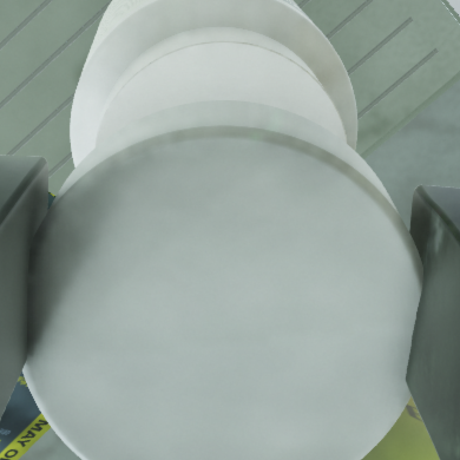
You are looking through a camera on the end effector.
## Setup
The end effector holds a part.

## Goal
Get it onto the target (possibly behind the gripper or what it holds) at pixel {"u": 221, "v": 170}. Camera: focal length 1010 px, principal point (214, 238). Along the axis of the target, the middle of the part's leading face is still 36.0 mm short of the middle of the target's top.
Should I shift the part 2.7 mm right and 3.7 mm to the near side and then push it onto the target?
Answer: Not yet. Swing the part's rear end 3.1° right and 2.5° to the far side, pivoting on its leading end. Then make that move, and guide it straight on.
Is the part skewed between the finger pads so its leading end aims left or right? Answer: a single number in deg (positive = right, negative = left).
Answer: 0.1
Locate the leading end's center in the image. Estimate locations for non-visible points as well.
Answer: (221, 283)
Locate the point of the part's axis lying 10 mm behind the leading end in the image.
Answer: (221, 313)
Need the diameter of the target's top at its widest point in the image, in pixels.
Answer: 259 px
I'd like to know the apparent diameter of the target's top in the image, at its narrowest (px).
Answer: 244 px
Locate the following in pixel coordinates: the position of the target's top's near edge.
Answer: (200, 41)
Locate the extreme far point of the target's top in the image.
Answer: (241, 287)
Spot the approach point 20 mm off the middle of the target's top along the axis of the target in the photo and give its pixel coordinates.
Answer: (229, 211)
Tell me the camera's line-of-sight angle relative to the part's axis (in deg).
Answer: 21.1°
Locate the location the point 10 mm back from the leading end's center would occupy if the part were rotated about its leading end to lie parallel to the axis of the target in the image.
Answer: (226, 316)
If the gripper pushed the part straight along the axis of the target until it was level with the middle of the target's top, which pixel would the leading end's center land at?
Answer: (209, 195)
